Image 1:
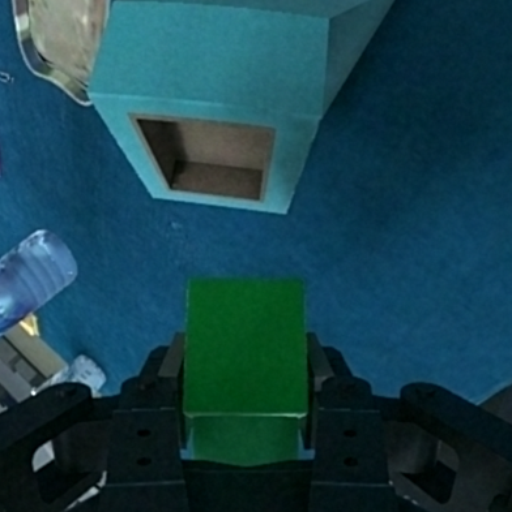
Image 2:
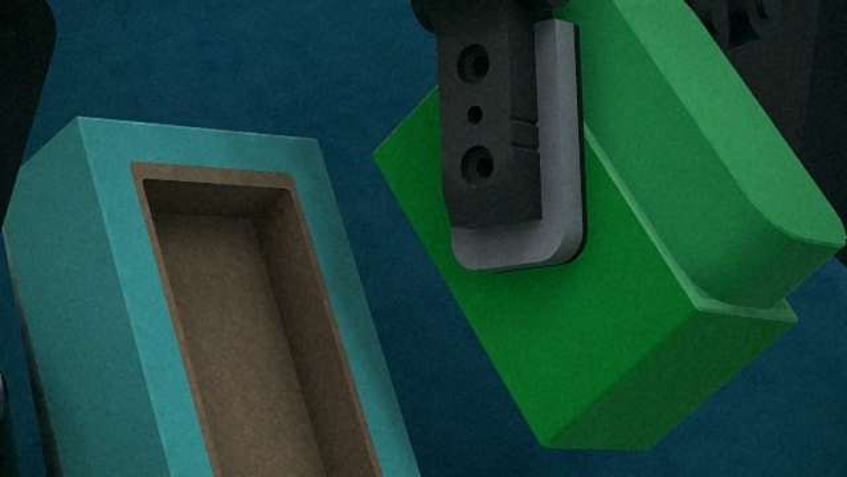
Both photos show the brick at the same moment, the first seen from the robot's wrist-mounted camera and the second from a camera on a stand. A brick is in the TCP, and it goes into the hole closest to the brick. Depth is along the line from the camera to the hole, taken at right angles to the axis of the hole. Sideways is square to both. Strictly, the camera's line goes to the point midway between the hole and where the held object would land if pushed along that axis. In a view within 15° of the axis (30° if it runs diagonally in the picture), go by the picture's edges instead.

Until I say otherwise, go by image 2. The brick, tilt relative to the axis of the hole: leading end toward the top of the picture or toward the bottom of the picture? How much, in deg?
9° down
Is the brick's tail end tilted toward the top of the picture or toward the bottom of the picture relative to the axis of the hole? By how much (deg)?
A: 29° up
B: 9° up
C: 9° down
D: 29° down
B
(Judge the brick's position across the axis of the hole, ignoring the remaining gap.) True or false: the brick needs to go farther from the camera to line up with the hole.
False
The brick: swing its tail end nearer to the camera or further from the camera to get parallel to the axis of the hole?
nearer
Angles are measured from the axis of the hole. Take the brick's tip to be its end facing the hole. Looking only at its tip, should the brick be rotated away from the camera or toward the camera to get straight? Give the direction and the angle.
Away from the camera, 12°
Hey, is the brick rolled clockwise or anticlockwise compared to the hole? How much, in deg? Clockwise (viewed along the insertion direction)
1° anticlockwise
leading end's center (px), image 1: [245, 309]
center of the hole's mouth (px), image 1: [209, 166]
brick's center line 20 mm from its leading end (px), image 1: [245, 371]
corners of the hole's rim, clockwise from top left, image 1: [135, 118], [268, 132], [259, 200], [170, 189]
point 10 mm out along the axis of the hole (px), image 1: [204, 196]
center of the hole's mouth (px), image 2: [264, 346]
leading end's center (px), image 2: [508, 301]
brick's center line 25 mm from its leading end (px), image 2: [608, 206]
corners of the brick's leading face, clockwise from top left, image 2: [369, 153], [479, 174], [649, 451], [541, 449]
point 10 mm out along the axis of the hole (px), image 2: [297, 323]
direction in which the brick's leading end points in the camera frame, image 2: [-0.63, 0.63, 0.44]
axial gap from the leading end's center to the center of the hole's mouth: 42.7 mm
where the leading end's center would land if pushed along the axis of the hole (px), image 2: [353, 402]
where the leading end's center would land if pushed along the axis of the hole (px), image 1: [261, 183]
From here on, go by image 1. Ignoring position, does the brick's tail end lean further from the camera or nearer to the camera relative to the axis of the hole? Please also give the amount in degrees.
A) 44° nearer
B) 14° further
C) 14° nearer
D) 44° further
C
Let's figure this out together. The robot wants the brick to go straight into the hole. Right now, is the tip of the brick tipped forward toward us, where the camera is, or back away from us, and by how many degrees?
Back away from us, 14 degrees.
